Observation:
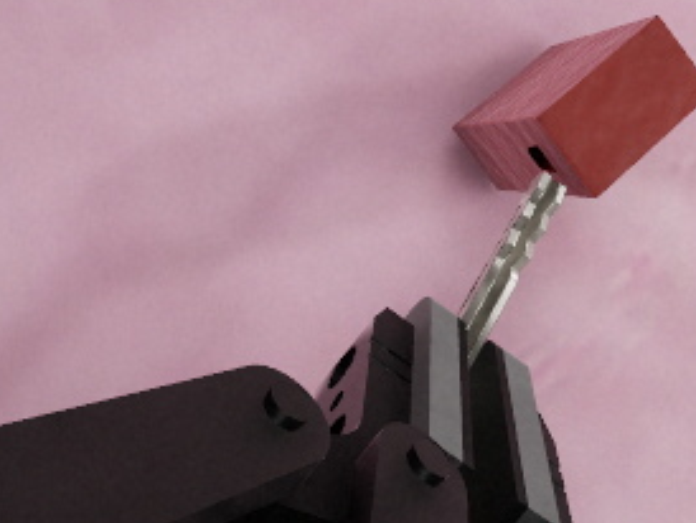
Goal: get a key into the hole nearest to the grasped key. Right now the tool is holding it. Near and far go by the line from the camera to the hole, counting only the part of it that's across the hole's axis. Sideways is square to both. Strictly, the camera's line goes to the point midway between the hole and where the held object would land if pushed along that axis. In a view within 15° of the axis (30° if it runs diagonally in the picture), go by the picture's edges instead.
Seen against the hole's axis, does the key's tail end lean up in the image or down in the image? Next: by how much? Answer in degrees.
Down, 18 deg
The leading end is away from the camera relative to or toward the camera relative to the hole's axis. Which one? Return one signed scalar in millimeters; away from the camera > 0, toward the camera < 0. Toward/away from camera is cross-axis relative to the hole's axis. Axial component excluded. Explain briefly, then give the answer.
Leading end at (551, 177), hole at (540, 159)
Gap along the axis ≈ 2.8 mm
Pushed straight in, it lands at (563, 167)
Its miss has a component of 12.3 px toward the camera
Scale that way ≈ 1.68 px/mm
Offset = 12.3 / 1.68 = 7.3 mm
Answer: -7.3
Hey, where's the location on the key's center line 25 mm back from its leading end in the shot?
(475, 314)
